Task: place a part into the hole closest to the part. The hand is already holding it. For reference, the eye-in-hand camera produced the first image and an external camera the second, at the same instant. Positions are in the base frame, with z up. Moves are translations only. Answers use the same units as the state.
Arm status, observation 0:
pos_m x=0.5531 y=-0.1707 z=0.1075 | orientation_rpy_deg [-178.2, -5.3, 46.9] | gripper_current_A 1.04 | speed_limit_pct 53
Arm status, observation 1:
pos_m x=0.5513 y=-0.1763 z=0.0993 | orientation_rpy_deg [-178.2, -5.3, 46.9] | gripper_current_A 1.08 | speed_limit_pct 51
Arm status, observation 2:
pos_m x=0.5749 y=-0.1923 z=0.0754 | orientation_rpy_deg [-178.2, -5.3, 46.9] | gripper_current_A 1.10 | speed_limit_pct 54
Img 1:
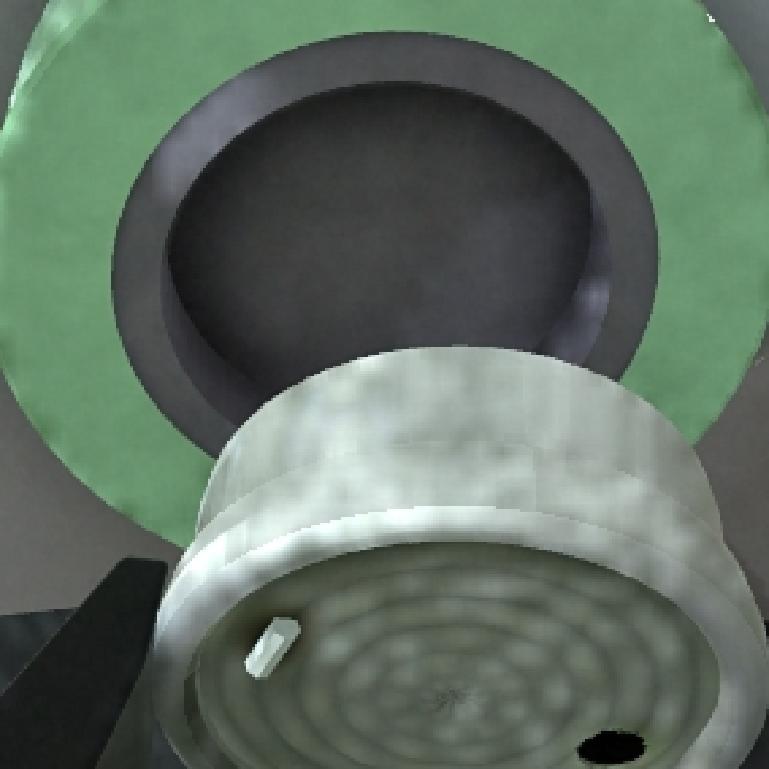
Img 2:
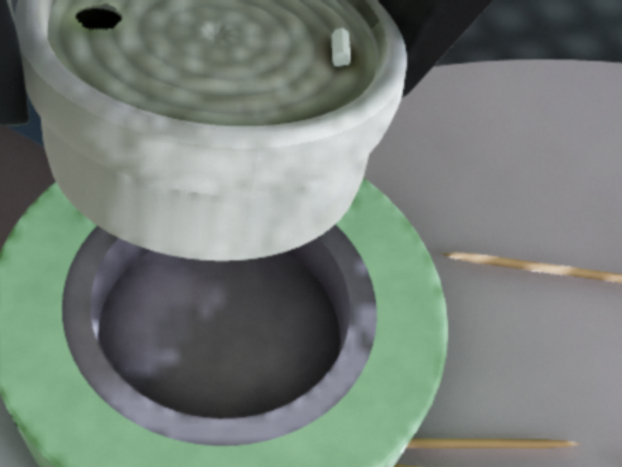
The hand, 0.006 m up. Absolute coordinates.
x=0.5749 y=-0.1923 z=0.0814
